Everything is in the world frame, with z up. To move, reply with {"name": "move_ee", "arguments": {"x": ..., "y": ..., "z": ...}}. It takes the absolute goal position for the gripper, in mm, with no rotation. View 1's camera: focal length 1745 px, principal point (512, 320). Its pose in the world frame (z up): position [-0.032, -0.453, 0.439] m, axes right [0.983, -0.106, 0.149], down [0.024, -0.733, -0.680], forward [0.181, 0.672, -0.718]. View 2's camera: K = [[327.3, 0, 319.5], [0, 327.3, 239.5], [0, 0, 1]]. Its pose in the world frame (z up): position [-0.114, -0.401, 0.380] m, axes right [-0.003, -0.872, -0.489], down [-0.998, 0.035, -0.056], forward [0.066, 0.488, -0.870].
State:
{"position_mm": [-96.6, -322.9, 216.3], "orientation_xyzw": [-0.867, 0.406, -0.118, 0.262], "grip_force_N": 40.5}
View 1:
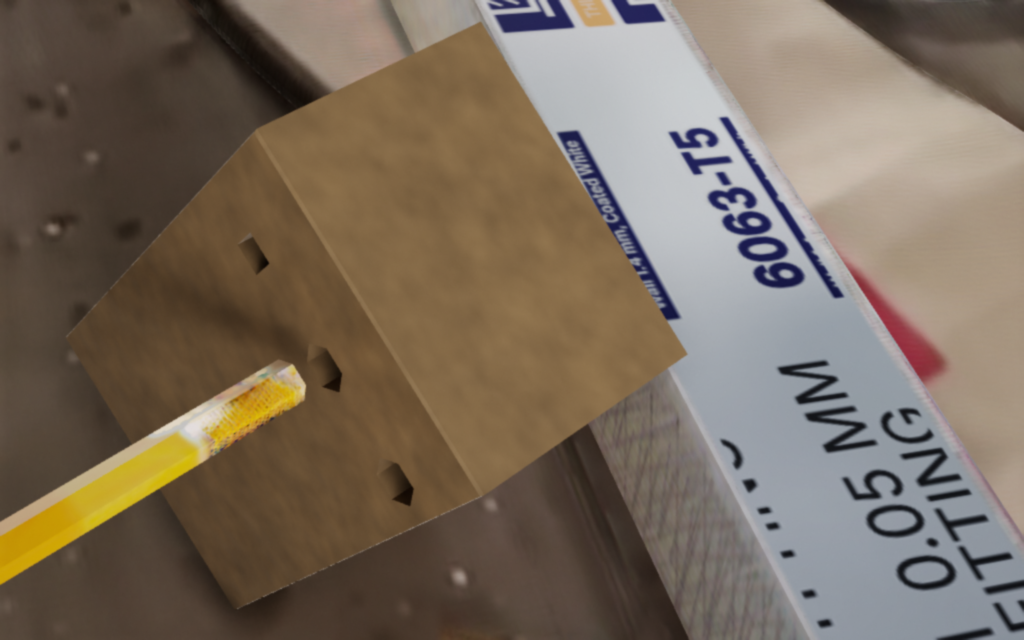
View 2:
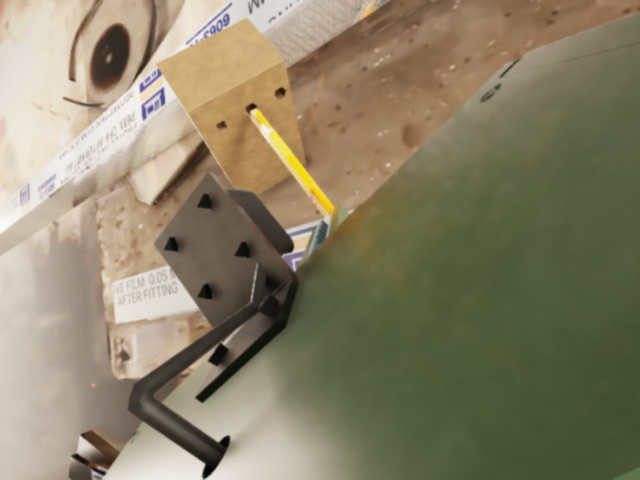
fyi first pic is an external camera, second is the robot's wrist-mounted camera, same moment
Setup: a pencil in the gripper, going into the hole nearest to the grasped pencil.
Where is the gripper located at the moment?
[-96.6, -322.9, 216.3]

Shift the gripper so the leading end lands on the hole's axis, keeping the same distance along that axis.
{"name": "move_ee", "arguments": {"x": -97.4, "y": -321.9, "z": 212.2}}

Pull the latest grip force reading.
40.5 N

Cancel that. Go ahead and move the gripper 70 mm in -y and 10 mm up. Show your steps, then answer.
Now at [-96.6, -322.9, 216.3]
Move by [0.0, -70.0, 10.0]
x: -96.6 + 0.0 = -96.6
y: -322.9 - 70.0 = -392.9
z: 216.3 + 10.0 = 226.3
So: {"name": "move_ee", "arguments": {"x": -96.6, "y": -392.9, "z": 226.3}}
